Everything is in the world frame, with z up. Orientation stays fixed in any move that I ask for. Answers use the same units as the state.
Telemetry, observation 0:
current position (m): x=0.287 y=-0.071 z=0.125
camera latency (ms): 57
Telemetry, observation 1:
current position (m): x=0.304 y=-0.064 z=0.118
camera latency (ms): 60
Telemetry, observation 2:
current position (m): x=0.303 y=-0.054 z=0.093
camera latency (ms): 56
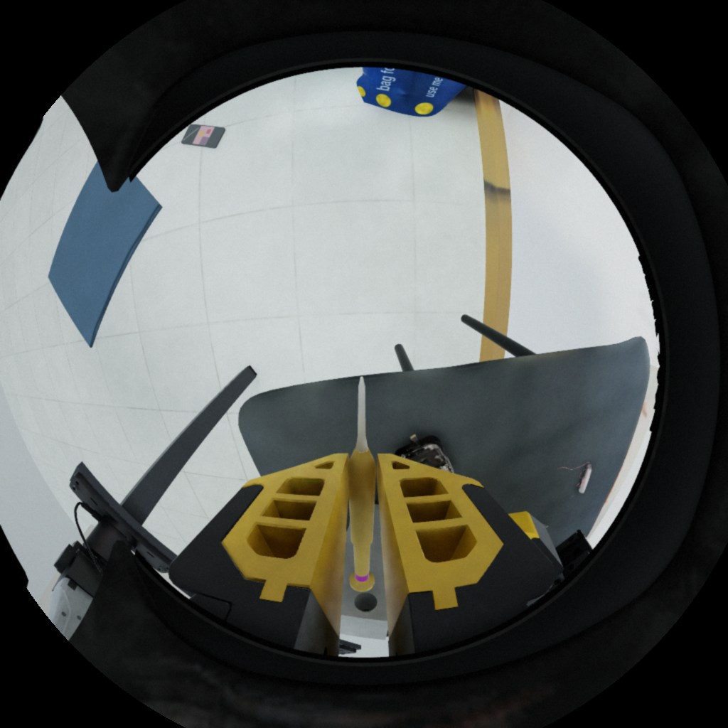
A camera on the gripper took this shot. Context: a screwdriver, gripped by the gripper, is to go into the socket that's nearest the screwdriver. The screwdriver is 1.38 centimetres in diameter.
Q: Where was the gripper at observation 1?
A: x=0.304 y=-0.064 z=0.118
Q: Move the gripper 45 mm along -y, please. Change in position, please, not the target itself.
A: x=0.000 y=-0.045 z=0.000
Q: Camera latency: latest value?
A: 56 ms
